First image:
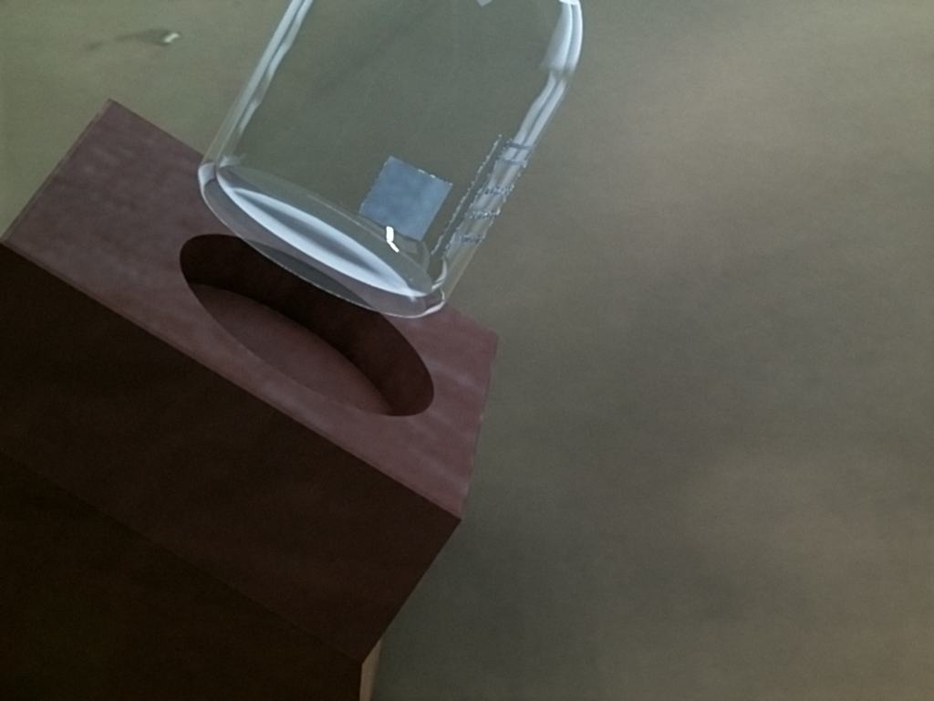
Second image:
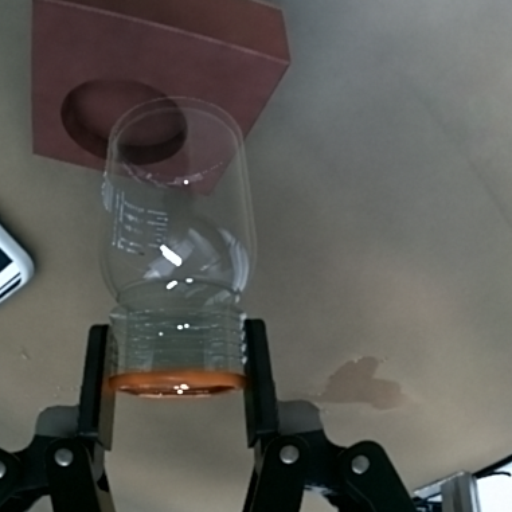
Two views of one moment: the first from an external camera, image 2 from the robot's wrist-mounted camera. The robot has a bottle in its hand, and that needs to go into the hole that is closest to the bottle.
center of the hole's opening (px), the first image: [308, 323]
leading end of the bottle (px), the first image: [314, 249]
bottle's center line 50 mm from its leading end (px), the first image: [436, 33]
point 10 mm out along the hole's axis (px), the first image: [334, 282]
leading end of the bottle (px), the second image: [175, 140]
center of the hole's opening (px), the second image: [122, 126]
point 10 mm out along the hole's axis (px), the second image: [118, 143]
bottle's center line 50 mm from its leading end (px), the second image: [177, 248]
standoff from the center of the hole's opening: 5.2 mm
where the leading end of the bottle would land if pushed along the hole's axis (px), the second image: [177, 131]
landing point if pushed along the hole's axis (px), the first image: [301, 269]
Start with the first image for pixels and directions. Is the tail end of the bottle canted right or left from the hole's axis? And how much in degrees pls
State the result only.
left, 3 degrees
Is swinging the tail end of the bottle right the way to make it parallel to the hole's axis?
yes
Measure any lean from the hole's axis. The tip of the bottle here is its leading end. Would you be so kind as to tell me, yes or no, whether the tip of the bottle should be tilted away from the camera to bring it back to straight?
Yes
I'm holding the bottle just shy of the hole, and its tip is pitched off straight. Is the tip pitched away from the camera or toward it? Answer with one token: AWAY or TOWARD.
TOWARD
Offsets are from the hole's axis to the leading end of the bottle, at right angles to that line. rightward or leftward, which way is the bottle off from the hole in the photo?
leftward
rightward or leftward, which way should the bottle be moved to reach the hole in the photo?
rightward
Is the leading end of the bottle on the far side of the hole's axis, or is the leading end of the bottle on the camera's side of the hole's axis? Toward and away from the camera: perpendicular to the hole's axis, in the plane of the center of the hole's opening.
far side
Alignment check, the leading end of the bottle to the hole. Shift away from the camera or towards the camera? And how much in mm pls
towards, 22.7 mm
